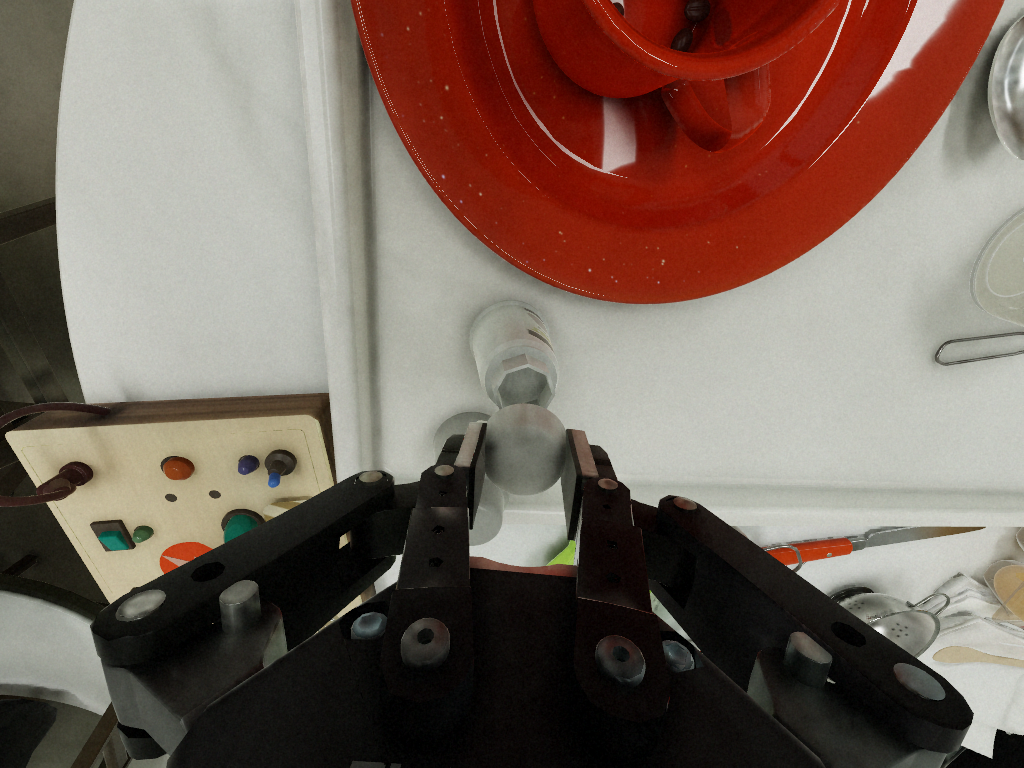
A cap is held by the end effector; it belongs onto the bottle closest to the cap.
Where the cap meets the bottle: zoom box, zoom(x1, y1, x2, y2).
zoom(450, 360, 630, 540)
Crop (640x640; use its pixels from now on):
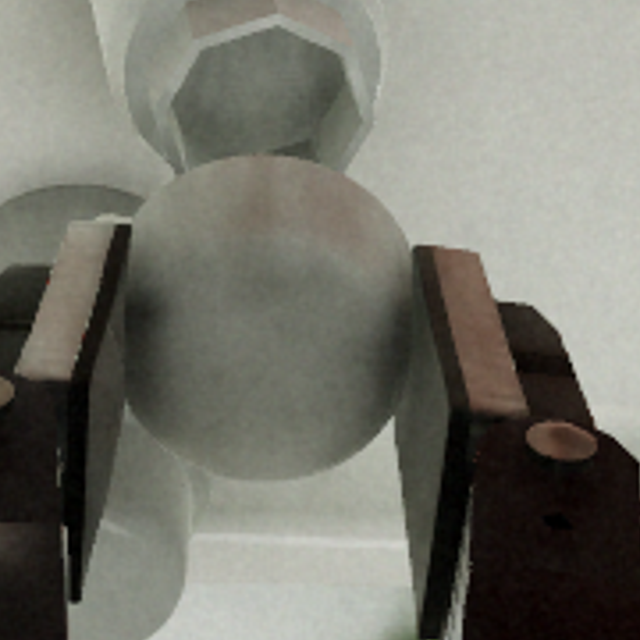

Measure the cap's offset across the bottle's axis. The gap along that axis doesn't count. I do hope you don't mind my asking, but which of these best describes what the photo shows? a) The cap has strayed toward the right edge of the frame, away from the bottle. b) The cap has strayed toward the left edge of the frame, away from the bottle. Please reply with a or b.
b

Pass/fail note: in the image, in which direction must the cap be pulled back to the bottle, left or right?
Right

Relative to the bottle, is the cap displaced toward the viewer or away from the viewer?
Away from the viewer

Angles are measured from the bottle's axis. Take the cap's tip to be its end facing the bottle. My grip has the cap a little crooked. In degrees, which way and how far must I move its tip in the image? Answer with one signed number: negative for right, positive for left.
8°

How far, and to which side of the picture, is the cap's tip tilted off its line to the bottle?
8° to the right
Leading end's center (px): [264, 290]
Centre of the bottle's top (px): [264, 117]
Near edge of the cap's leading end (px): [231, 157]
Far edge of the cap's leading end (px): [294, 414]
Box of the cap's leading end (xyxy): [113, 154, 417, 416]
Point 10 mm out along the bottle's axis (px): [275, 158]
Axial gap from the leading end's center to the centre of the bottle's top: 23.3 mm
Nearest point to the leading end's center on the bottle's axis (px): [292, 219]
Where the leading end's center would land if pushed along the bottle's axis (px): [240, 182]
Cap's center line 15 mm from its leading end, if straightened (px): [283, 377]
